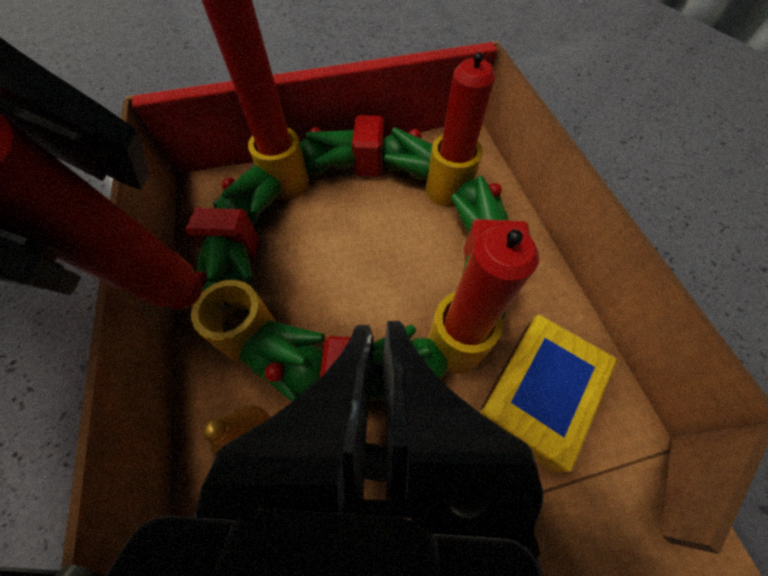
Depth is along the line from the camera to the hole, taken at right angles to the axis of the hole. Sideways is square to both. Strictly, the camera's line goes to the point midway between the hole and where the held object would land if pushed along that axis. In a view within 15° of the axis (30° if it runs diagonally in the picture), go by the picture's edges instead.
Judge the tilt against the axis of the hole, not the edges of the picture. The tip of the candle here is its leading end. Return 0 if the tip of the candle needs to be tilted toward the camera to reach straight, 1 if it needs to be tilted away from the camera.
0
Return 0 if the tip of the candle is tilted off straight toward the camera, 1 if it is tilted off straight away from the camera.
1
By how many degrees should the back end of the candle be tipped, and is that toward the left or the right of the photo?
6°, toward the right.
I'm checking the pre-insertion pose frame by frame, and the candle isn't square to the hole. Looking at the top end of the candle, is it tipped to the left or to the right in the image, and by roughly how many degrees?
To the left, about 6°
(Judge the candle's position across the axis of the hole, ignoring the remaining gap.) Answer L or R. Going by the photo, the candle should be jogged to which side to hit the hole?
R
